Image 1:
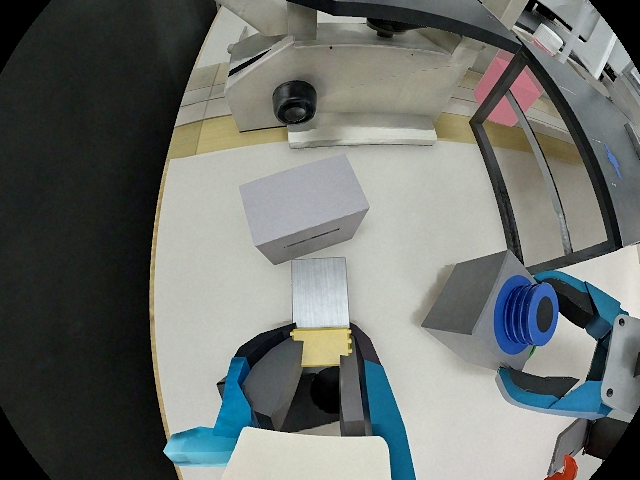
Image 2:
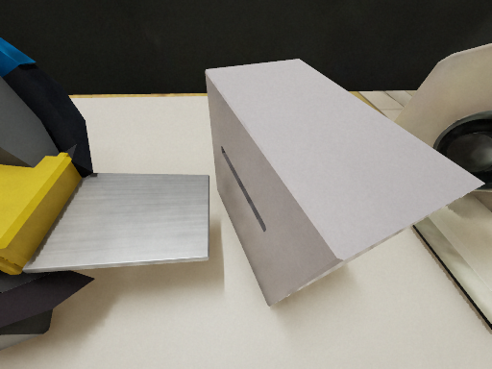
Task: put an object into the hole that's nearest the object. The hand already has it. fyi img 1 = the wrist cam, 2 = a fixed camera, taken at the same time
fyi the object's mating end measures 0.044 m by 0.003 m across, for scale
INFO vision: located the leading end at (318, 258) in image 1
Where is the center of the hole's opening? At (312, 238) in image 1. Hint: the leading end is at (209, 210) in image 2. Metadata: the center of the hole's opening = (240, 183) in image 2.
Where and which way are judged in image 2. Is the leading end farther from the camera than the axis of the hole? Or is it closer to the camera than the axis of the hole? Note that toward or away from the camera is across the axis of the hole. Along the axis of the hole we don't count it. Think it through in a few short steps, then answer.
Image 2: leading end at (209, 210), hole at (240, 183)
Image 1: leading end at (318, 258), hole at (312, 238)
Let g be the gap along the axis, d the offset away from image 2's camera, and s the offset downward in image 2
s ≈ 7.0 mm
In image 2 it looks 16.7 mm out along the axis: 0.96 g + 0.27 d - 0.01 s = 16.7
In image 1 it looks -0.7 mm across the axis (right is positive): -0.61 d + 0.79 s = -0.7
Solving: g = 14.6 mm, d = 10.2 mm
So: Farther

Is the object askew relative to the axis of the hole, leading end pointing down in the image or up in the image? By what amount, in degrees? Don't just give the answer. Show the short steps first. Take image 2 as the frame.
Leading end at (209, 210)
50 mm back along its center line: (80, 212)
If it were straight, that would be at (78, 255)
The difference has a component of 40.4 px up in the image
At about 2.62 px/mm, that's 40.4 / 2.62 = 15.4 mm
Its tail end leans asin(15.4 / 50) = 18° that way, so its leading end points down in the image
So: 18 deg down

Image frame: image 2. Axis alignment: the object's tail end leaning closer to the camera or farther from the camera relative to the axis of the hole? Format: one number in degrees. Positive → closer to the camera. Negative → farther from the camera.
-5
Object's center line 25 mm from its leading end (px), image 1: (319, 288)
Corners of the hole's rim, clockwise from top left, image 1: (283, 246), (340, 227), (339, 229), (284, 248)
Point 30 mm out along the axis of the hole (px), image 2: (165, 206)
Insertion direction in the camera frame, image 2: [0.91, -0.29, 0.30]
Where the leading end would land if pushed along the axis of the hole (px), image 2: (239, 200)
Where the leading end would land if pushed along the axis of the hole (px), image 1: (312, 242)

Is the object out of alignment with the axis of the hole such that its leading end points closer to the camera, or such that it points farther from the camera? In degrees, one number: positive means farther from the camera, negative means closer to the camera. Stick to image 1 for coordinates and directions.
8

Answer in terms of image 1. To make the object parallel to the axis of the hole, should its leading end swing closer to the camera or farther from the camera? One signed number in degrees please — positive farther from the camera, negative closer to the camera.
-8
